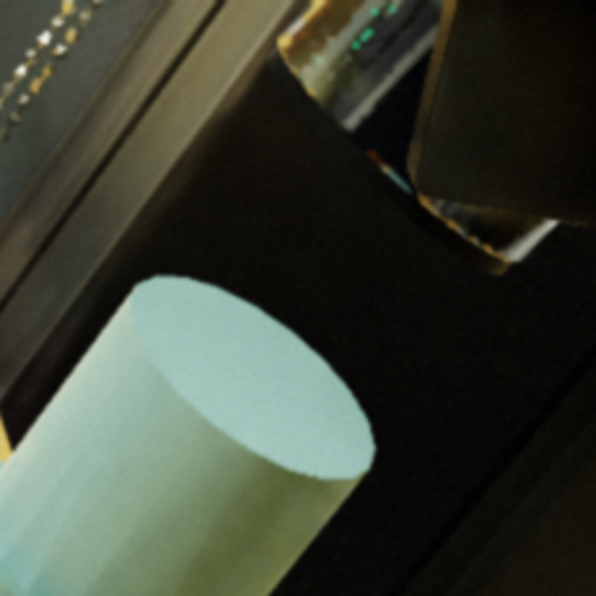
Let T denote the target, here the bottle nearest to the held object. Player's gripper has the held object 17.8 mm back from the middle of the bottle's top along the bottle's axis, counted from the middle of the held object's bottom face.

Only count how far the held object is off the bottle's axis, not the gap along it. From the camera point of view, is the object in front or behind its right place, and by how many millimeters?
Behind, 29 mm

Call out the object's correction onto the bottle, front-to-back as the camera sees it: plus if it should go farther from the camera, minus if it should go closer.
-29 mm

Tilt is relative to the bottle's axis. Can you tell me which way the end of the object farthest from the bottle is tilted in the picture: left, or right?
Right

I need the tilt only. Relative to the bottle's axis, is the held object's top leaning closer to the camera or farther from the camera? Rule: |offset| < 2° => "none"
farther

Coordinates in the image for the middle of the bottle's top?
(255,374)

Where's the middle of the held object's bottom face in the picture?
(384,166)

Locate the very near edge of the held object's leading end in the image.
(368,189)

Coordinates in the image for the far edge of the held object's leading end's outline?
(399,144)

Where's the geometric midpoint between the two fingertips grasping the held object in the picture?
(468,153)

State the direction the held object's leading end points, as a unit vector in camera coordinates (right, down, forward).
[-0.66, 0.70, 0.27]

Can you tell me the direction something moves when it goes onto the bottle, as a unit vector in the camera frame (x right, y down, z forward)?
[-0.57, 0.70, 0.43]

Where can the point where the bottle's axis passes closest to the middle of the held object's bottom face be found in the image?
(348,253)

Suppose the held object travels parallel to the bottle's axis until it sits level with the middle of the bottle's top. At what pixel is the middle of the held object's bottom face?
(296,281)
